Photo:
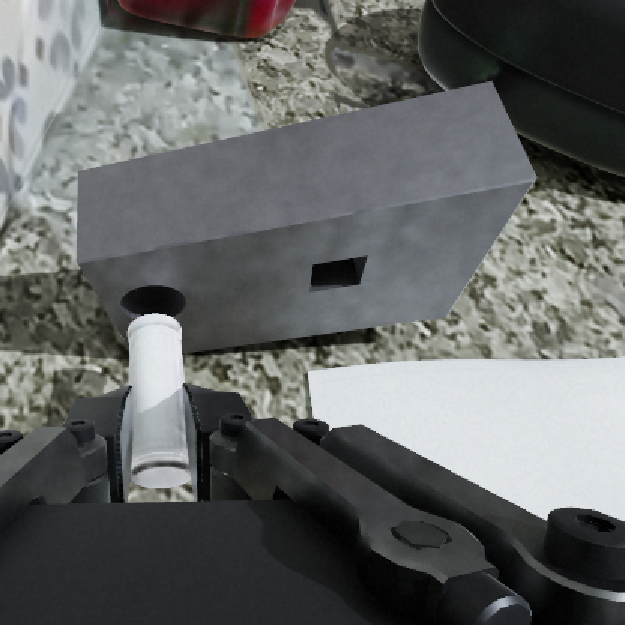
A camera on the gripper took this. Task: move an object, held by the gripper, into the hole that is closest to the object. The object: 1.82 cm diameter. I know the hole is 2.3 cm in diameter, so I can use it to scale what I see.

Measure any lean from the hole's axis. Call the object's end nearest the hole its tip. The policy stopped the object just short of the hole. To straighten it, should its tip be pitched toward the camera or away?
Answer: Its tip should be pitched toward the camera.
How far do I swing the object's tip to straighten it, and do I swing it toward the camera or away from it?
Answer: 10°, toward the camera
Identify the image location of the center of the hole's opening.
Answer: (153, 304)
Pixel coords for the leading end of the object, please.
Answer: (154, 329)
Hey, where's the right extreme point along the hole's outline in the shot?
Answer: (186, 302)
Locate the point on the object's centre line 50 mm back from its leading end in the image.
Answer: (161, 467)
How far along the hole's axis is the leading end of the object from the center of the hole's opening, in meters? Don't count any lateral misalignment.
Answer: 0.0098 m
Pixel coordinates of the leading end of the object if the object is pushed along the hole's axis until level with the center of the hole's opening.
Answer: (152, 305)
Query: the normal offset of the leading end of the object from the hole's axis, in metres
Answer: 0.0004 m
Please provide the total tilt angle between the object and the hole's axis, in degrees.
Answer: 10 degrees
